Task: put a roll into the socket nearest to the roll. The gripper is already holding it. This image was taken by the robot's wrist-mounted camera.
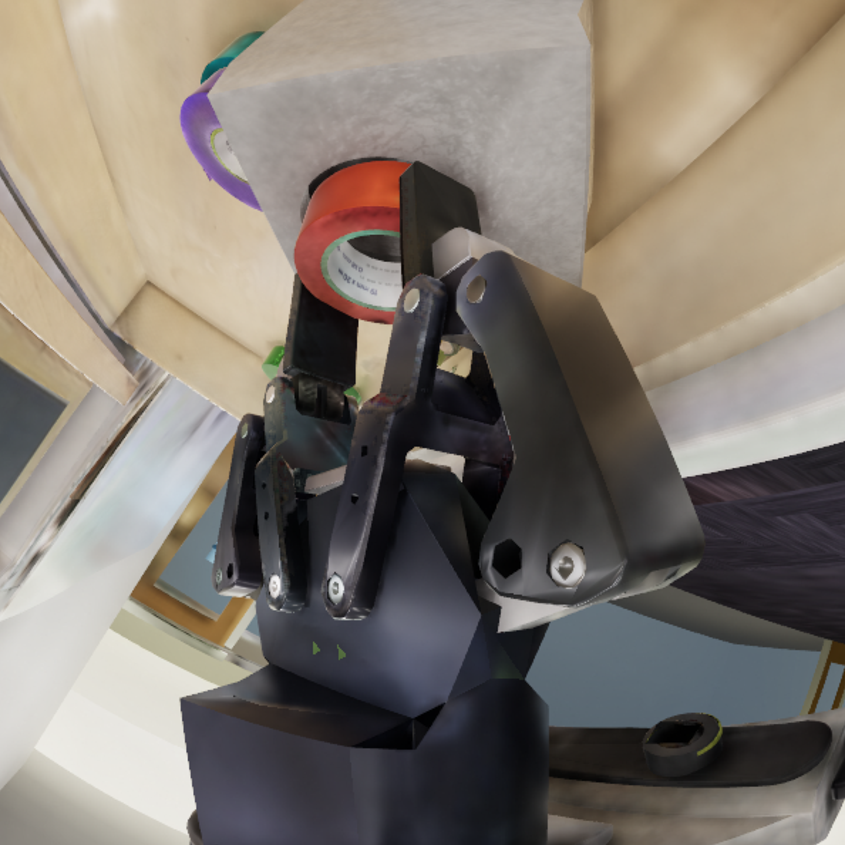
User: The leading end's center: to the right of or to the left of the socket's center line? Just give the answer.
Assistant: right
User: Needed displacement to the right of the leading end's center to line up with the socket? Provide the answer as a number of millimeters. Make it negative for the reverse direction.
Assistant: -2.2
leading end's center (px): [391, 227]
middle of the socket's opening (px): [384, 225]
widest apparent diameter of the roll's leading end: 169 px
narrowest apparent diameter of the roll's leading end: 121 px
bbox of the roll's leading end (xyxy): [307, 159, 476, 281]
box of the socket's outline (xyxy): [300, 157, 469, 280]
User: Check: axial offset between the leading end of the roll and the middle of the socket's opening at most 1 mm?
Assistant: yes
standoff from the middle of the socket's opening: 0.9 mm
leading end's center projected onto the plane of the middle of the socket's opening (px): [391, 225]
